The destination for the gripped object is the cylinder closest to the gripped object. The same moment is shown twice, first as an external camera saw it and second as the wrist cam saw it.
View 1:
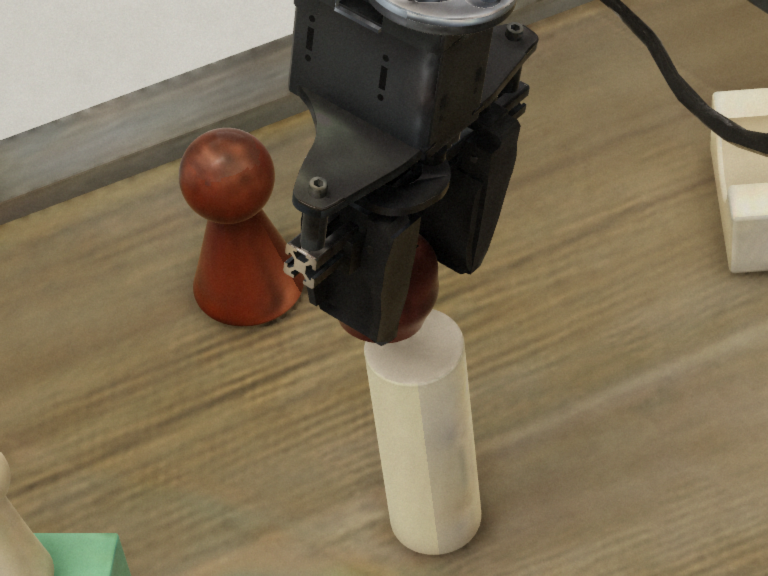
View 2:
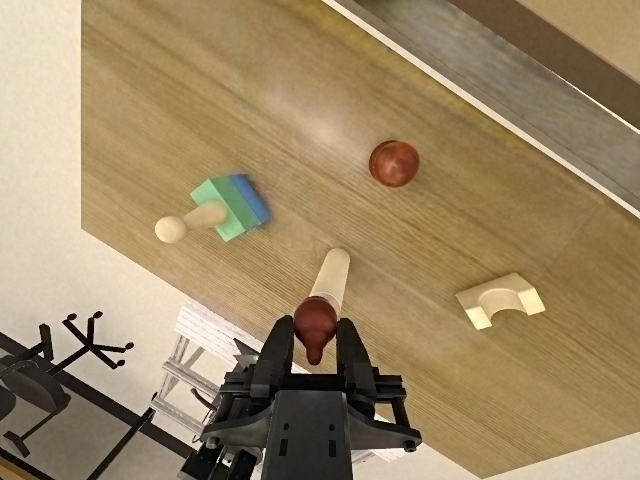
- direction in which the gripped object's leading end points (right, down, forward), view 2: [0.00, -0.39, 0.92]
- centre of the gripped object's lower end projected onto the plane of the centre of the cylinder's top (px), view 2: (319, 298)

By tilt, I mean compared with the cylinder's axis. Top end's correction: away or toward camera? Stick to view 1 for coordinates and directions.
toward

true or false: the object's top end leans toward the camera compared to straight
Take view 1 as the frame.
false
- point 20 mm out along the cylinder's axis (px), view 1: (408, 300)
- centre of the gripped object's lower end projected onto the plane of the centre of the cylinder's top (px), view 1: (384, 341)

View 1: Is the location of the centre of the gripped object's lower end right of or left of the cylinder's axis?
left
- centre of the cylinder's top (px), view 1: (413, 344)
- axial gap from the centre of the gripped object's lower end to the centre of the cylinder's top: 12.4 mm
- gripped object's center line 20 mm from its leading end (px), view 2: (315, 328)
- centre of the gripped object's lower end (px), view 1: (380, 314)

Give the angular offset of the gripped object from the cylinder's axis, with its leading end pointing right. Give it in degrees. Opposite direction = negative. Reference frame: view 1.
-8

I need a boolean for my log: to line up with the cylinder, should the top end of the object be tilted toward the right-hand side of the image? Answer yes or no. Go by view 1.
no
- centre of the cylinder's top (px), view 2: (323, 307)
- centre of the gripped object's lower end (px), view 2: (315, 308)

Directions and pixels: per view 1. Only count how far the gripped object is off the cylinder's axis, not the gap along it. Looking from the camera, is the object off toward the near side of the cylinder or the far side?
Far side
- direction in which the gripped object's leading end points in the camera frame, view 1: [-0.04, 0.77, 0.64]

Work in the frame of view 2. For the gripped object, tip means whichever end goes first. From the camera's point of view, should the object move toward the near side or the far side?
Toward the far side.
